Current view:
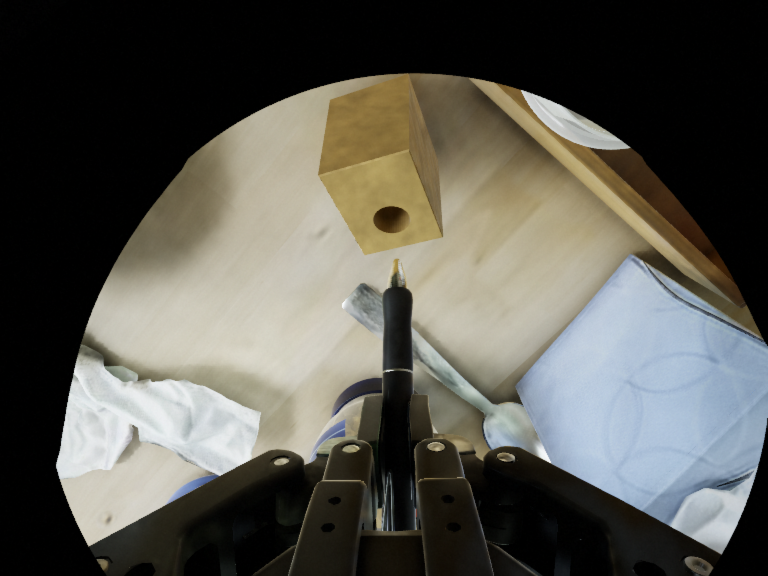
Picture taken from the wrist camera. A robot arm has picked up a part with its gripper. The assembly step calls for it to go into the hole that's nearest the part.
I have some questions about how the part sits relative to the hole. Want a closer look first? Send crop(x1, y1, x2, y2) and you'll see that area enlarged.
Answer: crop(300, 200, 510, 410)
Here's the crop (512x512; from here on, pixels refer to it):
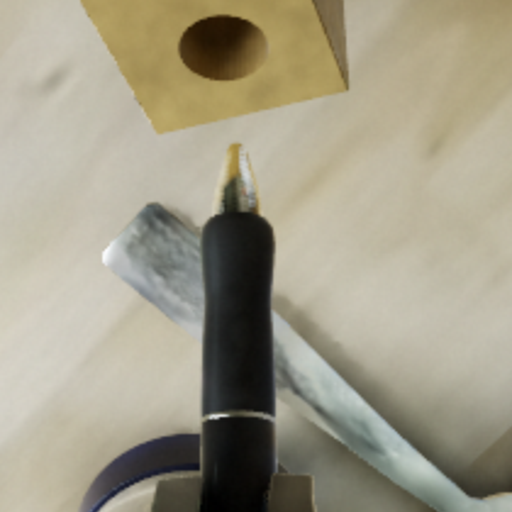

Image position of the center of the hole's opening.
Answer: (223, 49)

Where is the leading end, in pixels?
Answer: (236, 146)

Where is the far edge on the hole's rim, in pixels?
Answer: (223, 80)

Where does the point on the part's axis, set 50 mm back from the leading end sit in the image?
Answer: (238, 445)

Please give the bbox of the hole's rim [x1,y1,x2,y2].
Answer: [178, 15, 268, 80]

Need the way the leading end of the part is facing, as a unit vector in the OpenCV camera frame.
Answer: [0.00, -0.92, 0.40]

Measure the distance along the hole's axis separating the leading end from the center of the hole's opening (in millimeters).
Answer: 20.7 mm

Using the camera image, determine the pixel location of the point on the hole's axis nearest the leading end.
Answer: (221, 137)

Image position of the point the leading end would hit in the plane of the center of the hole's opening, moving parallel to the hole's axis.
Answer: (237, 58)

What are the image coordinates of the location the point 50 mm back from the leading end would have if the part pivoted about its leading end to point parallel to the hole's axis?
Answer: (234, 412)

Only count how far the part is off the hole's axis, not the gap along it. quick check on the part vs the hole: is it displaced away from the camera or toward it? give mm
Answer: away from the camera, 2.1 mm

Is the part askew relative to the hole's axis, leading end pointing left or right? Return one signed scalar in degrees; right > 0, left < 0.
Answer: -1

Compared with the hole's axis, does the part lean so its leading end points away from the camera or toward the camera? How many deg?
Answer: toward, 15 degrees

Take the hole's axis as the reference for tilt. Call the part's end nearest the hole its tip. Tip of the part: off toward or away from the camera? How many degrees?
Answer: Toward, 15°
